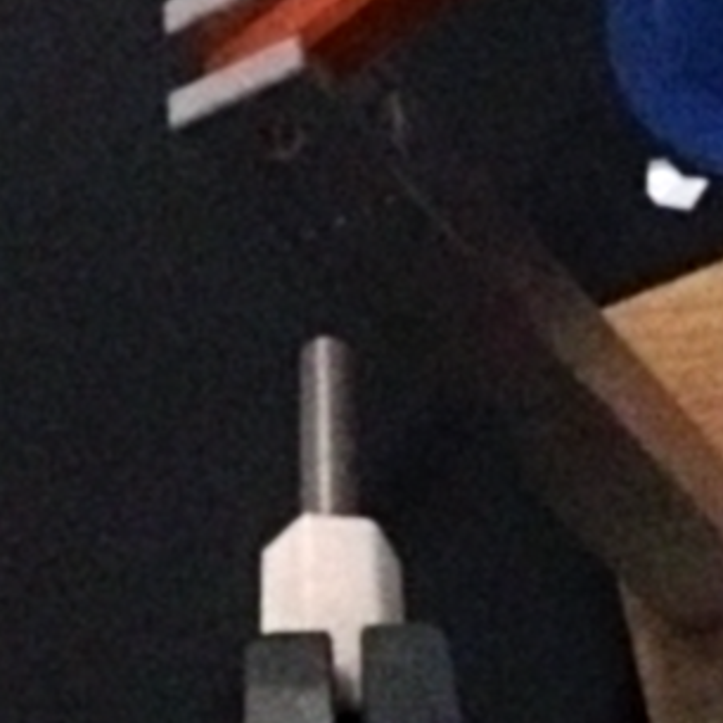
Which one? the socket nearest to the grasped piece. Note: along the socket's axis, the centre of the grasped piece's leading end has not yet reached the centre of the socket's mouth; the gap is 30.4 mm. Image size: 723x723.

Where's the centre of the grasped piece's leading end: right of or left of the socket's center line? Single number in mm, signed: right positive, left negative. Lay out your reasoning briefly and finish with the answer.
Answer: Leading end at x=326, y=350, socket at x=274, y=139
Gap along the axis ≈ 30.4 mm
Pushed straight in, it lands at x=304, y=145
Its miss has a component of 29.4 px right
Scale that way ≈ 7.72 px/mm
Offset = 29.4 / 7.72 = 3.8 mm
=> 3.8

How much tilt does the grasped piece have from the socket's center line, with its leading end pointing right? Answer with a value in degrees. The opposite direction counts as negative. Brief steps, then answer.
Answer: Leading end at x=326, y=350
30 mm back along its center line: x=331, y=570
If it were straight, that would be at x=353, y=601
The difference has a component of 19.0 px left
At about 9.63 px/mm, that's 19.0 / 9.63 = 2.0 mm
Its rear end leans asin(2.0 / 30) = 4° that way, so its leading end points right
=> 4

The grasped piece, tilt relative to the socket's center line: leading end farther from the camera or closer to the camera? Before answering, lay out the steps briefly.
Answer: If it were straight, the grasped piece would be seen about 56° from end-on
It's seen about 46° from end-on
Its rear end leans 56 - 46 = 10° closer to the camera, so its leading end points farther from the camera
=> farther

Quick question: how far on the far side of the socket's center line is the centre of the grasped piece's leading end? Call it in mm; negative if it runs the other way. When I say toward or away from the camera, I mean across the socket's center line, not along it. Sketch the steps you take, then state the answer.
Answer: Leading end at x=326, y=350, socket at x=274, y=139
Gap along the axis ≈ 30.4 mm
Pushed straight in, it lands at x=304, y=145
Its miss has a component of 9.1 px farther from the camera
Scale that way ≈ 5.03 px/mm
Offset = 9.1 / 5.03 = 1.8 mm
=> 1.8

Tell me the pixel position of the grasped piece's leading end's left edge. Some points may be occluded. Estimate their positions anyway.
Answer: x=301, y=351

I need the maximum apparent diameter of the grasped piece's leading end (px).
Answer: 51 px

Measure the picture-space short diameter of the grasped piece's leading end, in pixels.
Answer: 37 px

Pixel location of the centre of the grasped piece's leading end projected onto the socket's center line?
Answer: x=293, y=344

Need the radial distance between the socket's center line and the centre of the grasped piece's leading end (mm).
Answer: 4.2 mm
